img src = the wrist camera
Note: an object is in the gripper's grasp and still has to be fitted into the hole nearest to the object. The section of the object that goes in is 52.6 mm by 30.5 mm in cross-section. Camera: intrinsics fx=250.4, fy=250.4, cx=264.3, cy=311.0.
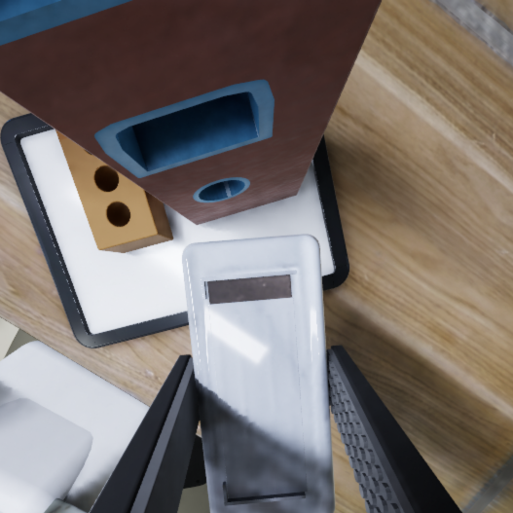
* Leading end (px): (250, 240)
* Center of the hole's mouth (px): (193, 135)
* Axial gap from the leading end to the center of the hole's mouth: 46 mm
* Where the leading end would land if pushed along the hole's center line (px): (214, 116)
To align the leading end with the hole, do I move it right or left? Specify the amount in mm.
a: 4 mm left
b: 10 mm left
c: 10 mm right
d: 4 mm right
b
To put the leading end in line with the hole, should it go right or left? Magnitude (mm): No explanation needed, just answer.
10 mm left
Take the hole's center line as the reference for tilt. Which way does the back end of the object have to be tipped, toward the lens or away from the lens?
Away from the lens
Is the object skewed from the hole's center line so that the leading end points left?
No
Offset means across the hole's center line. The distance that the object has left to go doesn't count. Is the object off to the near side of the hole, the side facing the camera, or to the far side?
near
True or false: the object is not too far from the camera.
True
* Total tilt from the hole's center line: 12 degrees
